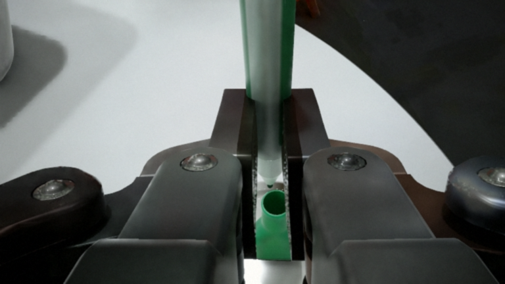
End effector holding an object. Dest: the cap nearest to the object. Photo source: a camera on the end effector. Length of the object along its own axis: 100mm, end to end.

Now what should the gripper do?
Move the object 2 mm to the right and 2 mm further from the camera. Then slide it straight in.
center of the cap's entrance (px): [276, 202]
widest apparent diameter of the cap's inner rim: 27 px
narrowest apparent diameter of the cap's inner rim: 24 px
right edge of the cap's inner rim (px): [289, 203]
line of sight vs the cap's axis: 27.0 deg
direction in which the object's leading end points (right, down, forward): [0.04, 0.57, 0.82]
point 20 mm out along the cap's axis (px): [277, 173]
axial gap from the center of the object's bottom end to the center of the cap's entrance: 14 mm
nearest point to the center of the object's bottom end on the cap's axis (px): [276, 182]
